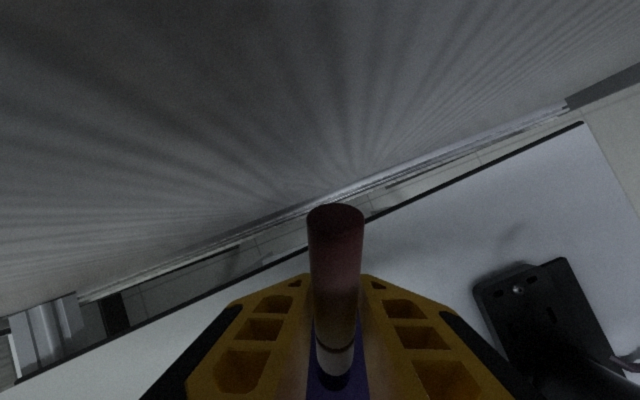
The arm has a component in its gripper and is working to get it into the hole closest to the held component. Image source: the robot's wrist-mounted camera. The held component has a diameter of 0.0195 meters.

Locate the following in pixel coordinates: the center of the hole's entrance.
(333,368)
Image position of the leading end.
(334,353)
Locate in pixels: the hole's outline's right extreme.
(350,374)
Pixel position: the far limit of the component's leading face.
(337,334)
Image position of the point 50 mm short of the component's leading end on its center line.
(335,291)
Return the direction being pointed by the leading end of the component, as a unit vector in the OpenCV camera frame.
[0.03, 0.89, 0.46]
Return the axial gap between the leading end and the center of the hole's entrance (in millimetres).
20.5 mm
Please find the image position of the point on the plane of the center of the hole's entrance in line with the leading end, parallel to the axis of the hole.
(331,372)
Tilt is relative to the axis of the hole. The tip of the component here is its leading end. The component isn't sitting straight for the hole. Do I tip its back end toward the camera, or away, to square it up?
Away
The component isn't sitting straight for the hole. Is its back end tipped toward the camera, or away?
Toward
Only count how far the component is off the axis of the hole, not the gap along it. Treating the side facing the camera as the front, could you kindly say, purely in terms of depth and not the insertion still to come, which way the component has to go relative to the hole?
Toward the back
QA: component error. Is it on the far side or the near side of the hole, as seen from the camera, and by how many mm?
Near side, 2.1 mm
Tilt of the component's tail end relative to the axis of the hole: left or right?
left
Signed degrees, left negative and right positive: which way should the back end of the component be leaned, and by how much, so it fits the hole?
+4°
